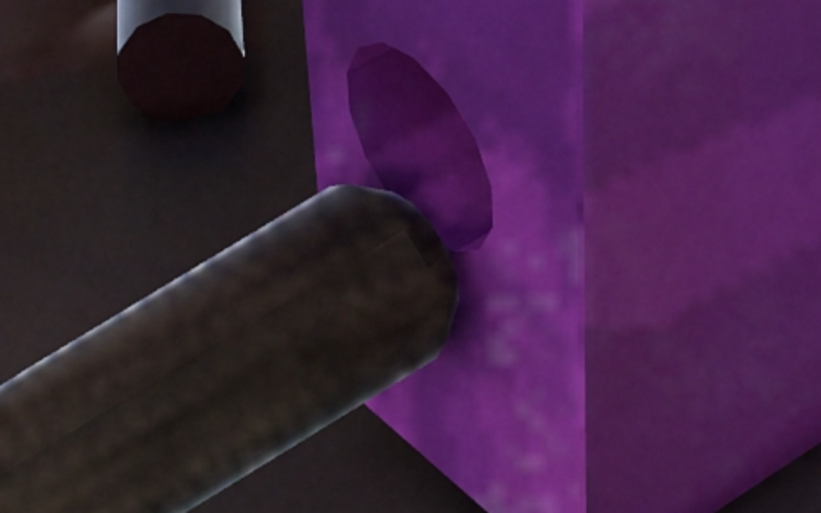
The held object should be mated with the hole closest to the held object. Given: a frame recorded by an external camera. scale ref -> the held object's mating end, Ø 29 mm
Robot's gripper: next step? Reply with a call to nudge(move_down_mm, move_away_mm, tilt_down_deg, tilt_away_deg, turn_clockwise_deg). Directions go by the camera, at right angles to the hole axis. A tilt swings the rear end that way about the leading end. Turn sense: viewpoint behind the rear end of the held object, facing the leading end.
nudge(-12.6, -16.0, -1, -1, 0)
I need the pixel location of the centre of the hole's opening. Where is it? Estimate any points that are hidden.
(418, 148)
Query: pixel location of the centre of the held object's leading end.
(415, 252)
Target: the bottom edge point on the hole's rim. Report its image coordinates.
(477, 250)
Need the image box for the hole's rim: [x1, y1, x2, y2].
[347, 42, 492, 251]
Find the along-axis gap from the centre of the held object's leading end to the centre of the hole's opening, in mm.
0.8
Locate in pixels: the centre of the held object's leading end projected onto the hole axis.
(414, 150)
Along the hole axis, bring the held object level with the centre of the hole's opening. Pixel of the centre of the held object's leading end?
(419, 250)
